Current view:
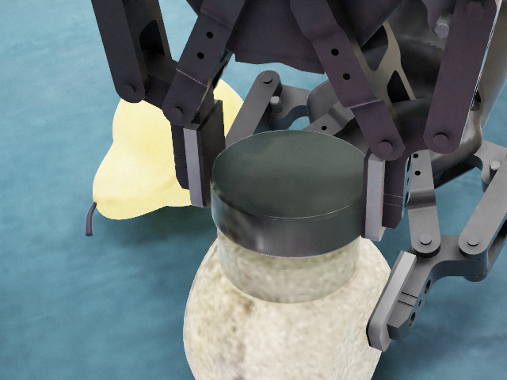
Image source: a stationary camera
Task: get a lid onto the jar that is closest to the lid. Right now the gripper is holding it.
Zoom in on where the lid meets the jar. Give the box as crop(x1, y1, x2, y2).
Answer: crop(170, 80, 440, 350)
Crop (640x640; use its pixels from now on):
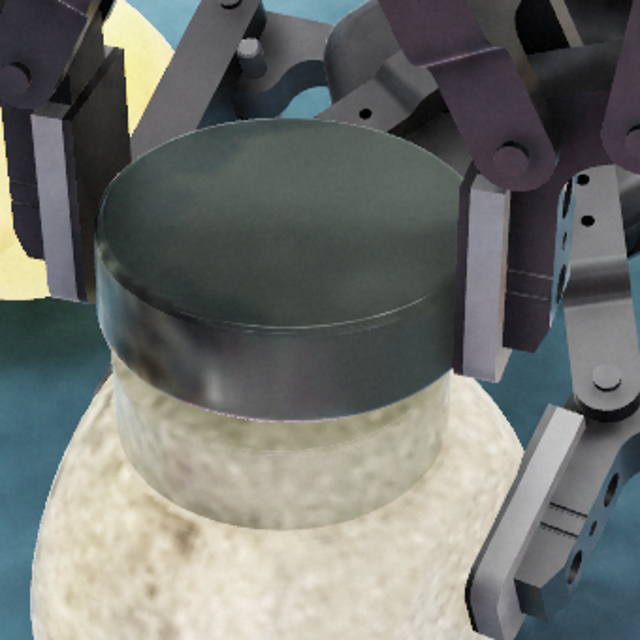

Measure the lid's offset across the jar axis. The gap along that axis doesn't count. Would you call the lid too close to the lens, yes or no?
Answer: No

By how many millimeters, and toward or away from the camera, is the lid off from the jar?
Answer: 1.3 mm away from the camera.

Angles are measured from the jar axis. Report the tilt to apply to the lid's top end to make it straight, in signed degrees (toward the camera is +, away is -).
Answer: +4.7°

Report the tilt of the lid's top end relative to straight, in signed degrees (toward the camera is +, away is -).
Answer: -4.7°

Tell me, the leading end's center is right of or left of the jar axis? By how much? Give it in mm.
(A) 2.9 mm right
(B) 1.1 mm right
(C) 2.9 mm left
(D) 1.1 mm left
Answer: B

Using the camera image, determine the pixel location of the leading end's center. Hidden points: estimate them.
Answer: (288, 307)

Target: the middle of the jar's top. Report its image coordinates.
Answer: (281, 336)

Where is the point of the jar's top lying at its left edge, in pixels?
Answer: (109, 337)

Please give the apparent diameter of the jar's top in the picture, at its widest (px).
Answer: 343 px

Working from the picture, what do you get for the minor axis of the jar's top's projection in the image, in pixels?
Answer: 224 px

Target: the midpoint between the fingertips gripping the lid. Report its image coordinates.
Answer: (286, 297)

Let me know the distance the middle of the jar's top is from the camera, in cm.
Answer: 37.5 cm

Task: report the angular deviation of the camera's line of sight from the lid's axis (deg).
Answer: 54.4 deg

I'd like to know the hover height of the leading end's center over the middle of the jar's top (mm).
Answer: 4.9 mm

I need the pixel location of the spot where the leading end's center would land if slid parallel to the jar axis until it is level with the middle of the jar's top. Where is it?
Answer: (288, 330)

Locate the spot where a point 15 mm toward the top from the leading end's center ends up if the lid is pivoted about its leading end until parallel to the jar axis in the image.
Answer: (287, 234)
